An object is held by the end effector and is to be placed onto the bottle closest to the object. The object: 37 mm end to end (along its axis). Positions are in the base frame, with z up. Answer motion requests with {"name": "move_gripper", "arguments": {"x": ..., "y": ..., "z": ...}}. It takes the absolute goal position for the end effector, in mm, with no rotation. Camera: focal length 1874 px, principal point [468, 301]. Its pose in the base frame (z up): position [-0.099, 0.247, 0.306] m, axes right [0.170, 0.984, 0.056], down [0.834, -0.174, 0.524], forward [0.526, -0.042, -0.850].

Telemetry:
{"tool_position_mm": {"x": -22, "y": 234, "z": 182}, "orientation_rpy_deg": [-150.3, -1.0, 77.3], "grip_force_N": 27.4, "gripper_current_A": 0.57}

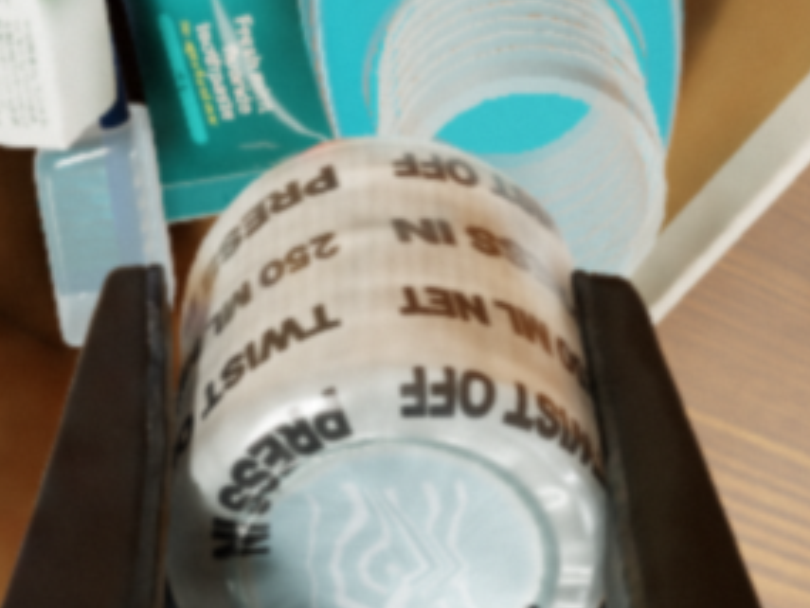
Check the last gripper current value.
0.57 A
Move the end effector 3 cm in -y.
{"name": "move_gripper", "arguments": {"x": -22, "y": 204, "z": 182}}
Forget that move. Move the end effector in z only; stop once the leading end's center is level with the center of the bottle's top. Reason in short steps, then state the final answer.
Now at {"x": -22, "y": 234, "z": 182}
Move by {"x": 0, "y": 0, "z": -3}
x: -22 + 0 = -22
y: 234 + 0 = 234
z: 182 - 3 = 179
Answer: {"name": "move_gripper", "arguments": {"x": -22, "y": 234, "z": 179}}
